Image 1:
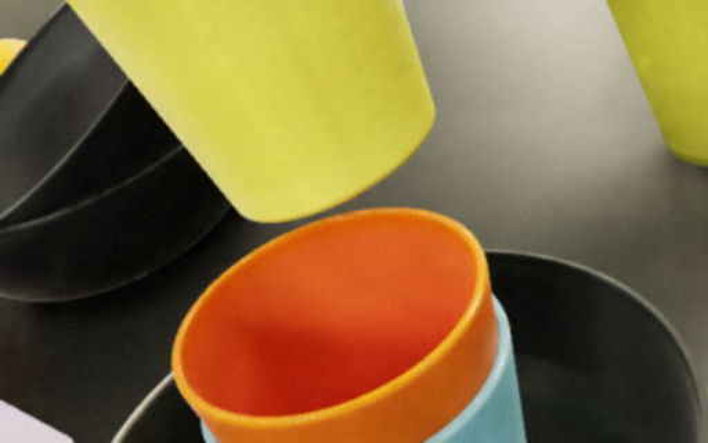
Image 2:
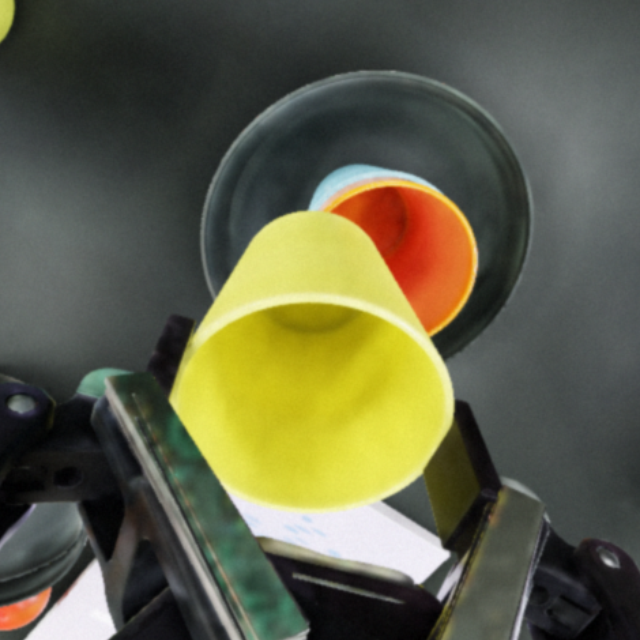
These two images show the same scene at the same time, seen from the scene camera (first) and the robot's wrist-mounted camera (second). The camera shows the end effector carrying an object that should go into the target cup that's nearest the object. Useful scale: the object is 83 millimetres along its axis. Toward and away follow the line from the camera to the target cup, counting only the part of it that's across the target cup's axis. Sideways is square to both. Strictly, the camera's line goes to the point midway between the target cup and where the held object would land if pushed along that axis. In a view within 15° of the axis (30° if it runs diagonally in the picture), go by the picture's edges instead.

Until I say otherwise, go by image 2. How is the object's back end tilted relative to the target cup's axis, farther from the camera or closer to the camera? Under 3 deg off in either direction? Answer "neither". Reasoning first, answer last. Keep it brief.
If it were straight, the object would be seen about 21° from end-on
It's seen about 28° from end-on
Its back end leans 28 - 21 = 7° farther from the camera, so its leading end points closer to the camera
=> farther
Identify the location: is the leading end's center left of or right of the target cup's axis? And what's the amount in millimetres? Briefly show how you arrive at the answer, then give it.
Leading end at (311, 273), target cup at (388, 270)
Gap along the axis ≈ 17.9 mm
Pushed straight in, it lands at (309, 258)
Its miss has a component of 70.5 px left
Scale that way ≈ 2.34 px/mm
Offset = 70.5 / 2.34 = 30.1 mm
=> left, 30.1 mm
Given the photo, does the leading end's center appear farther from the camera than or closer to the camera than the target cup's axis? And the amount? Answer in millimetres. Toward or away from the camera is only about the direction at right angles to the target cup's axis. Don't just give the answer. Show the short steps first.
Image 2: leading end at (311, 273), target cup at (388, 270)
Image 1: leading end at (336, 159), target cup at (325, 304)
Let g be the gap along the axis, d the offset away from image 2's camera, and s the offset to the right in image 2
s ≈ -30.1 mm
In image 2 it looks -13.1 mm out along the axis: 0.39 g + 0.91 d + 0.14 s = -13.1
In image 1 it looks 31.8 mm out along the axis: 0.83 g - 0.02 d - 0.55 s = 31.8
Solving: g = 17.9 mm, d = -17.5 mm
=> closer, 17.5 mm
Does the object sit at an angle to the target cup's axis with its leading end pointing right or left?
right
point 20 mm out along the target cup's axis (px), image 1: (296, 236)
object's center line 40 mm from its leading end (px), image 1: (261, 20)
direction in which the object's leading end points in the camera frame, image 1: [0.44, 0.80, 0.41]
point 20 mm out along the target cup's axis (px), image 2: (397, 287)
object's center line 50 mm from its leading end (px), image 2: (311, 346)
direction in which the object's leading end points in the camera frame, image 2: [0.01, -0.49, 0.87]
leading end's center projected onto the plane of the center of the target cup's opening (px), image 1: (359, 218)
